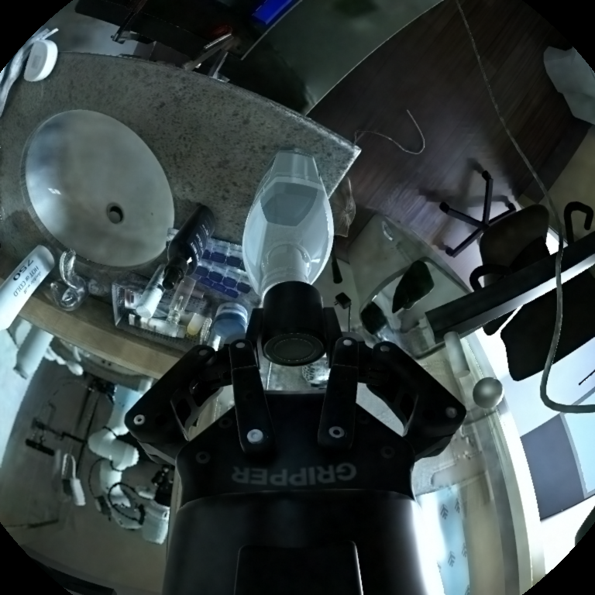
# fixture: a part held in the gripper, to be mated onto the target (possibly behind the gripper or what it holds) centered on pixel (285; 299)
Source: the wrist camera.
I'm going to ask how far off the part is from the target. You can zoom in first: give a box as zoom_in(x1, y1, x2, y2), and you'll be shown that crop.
zoom_in(230, 270, 350, 390)
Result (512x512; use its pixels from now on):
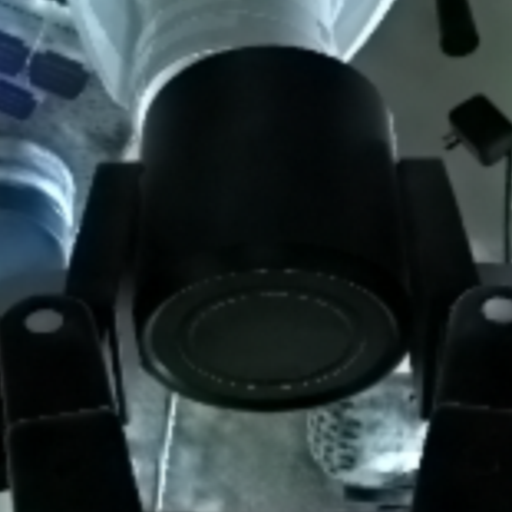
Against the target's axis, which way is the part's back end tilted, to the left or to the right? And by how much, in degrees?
0 degrees
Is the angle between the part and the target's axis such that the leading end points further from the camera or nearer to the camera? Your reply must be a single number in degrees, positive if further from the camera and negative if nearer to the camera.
-2
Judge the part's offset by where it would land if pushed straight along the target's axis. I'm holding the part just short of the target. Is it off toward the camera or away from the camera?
It's off away from the camera.
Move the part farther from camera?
No
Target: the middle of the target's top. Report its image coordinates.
(234, 123)
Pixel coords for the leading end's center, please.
(267, 137)
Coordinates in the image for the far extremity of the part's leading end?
(266, 218)
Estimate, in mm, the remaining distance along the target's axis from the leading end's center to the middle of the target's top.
1.6 mm
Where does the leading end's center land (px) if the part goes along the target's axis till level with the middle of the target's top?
(267, 130)
